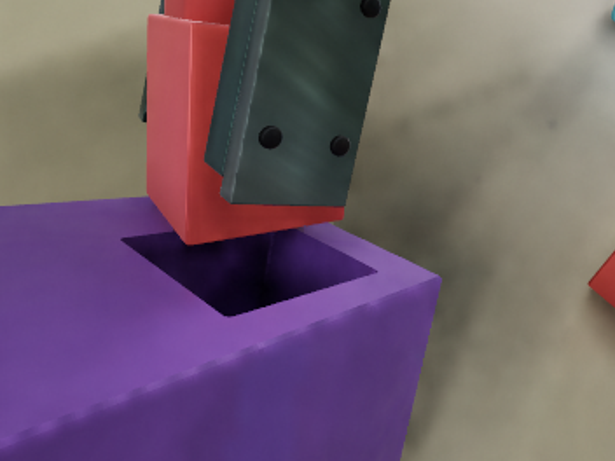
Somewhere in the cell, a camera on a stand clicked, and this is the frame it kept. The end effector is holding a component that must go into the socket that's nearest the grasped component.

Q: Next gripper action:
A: Swing the component's tail end 6.6° right and 2.9° farther from the camera, pivoting on its leading end. Turn it 14.0° counterclockwise, as seen from its tail end. Move the component 4.0 mm right and 18.7 mm closer to the camera. Then slide it straight in.
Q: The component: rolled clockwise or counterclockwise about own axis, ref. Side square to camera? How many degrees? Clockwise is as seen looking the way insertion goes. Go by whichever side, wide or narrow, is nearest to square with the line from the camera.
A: Counterclockwise, 21.1°
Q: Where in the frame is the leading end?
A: (244, 206)
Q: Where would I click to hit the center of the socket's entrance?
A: (256, 256)
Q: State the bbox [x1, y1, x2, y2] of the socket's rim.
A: [118, 218, 380, 318]
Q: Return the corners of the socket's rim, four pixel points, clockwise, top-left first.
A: (118, 238), (275, 218), (380, 271), (227, 318)
